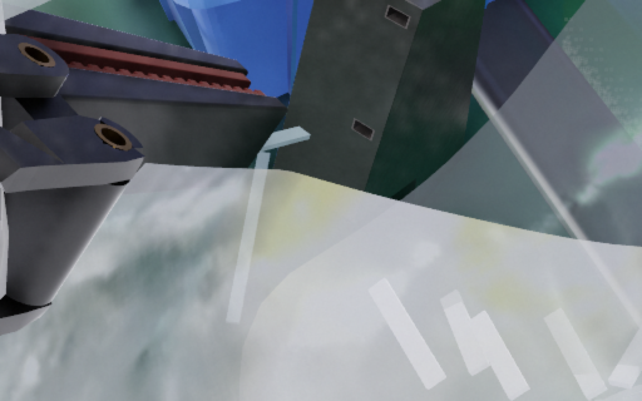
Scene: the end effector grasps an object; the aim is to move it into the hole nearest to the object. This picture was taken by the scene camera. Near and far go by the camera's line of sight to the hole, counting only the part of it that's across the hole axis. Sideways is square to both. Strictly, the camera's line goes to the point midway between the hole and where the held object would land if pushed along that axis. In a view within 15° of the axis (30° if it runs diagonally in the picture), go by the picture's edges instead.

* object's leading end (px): [303, 132]
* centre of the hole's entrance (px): [362, 129]
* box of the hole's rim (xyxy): [352, 119, 372, 139]
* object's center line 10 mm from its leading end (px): [279, 138]
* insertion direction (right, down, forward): [0.59, -0.40, 0.70]
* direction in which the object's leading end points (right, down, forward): [0.61, -0.21, 0.77]
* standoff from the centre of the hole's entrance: 20.9 mm
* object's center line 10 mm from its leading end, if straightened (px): [280, 146]
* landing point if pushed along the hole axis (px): [348, 106]

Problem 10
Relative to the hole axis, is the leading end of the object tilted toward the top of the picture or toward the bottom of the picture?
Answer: down

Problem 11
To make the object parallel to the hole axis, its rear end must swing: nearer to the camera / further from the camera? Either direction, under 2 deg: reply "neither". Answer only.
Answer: further

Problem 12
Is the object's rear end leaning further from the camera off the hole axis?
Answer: no

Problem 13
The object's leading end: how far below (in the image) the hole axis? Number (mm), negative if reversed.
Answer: -7.5

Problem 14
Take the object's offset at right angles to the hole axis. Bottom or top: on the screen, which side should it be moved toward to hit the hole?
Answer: bottom
